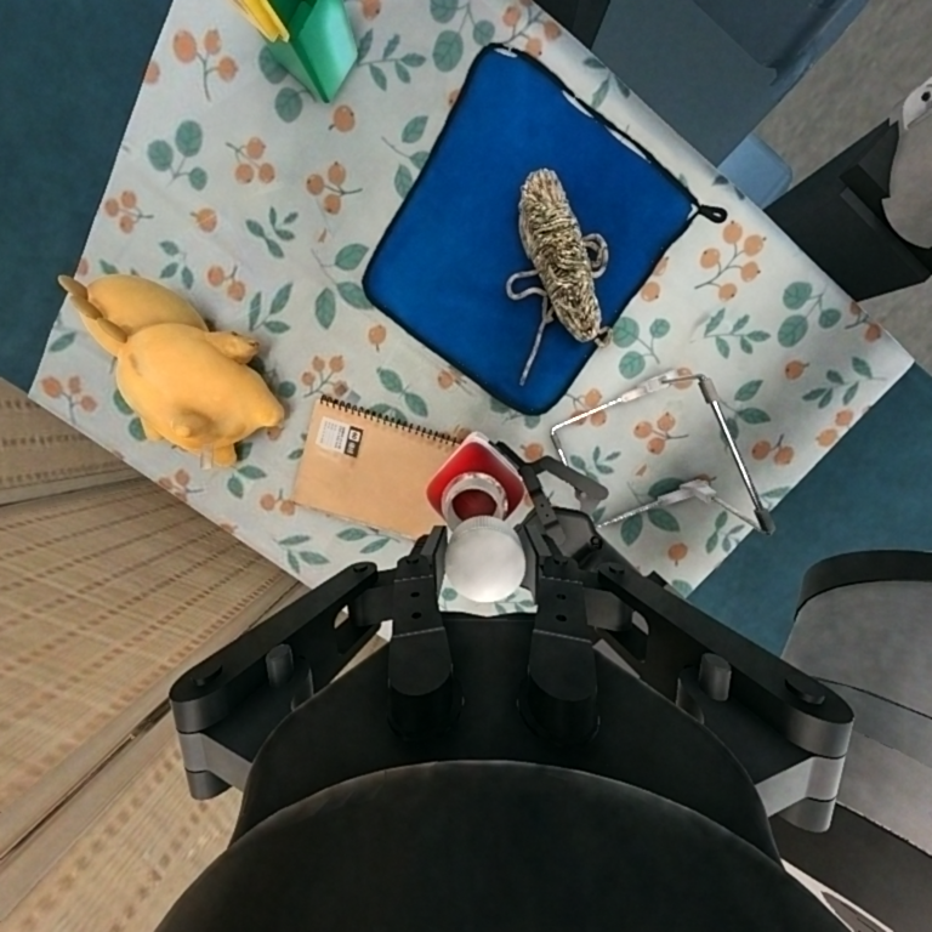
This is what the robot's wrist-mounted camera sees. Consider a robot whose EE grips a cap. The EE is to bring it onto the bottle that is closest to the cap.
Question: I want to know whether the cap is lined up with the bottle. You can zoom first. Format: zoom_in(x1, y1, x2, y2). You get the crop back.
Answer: zoom_in(390, 410, 610, 630)
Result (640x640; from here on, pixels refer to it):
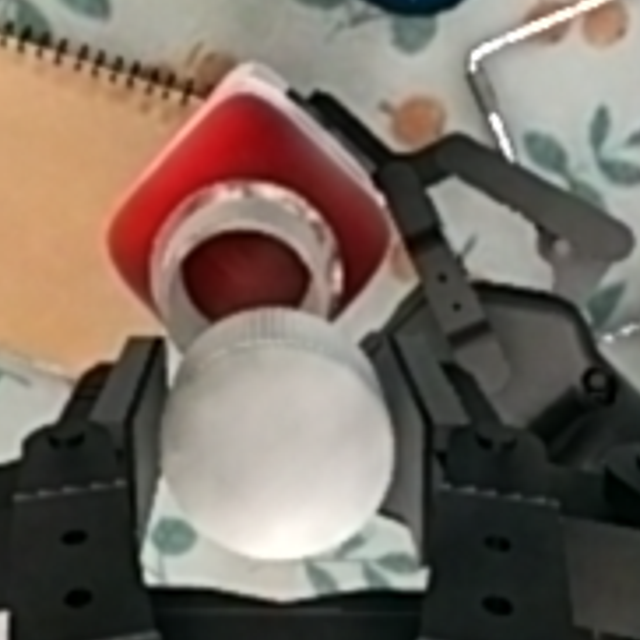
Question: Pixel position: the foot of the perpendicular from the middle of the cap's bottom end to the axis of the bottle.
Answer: (242, 313)
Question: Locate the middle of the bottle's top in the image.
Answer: (243, 302)
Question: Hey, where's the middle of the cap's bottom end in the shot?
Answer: (274, 411)
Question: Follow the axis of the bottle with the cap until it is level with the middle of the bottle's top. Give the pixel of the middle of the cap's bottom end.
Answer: (274, 396)
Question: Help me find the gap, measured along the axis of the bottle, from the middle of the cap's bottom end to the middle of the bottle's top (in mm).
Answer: 6 mm
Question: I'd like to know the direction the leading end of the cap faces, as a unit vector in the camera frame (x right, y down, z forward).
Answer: [0.05, -0.16, 0.99]
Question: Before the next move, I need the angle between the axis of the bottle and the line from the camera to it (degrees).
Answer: 19.5°
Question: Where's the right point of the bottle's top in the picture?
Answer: (330, 303)
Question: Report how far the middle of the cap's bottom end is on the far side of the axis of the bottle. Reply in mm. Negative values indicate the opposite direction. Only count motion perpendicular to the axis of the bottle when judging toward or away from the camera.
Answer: 19
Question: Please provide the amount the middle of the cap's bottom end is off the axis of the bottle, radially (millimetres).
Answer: 20 mm
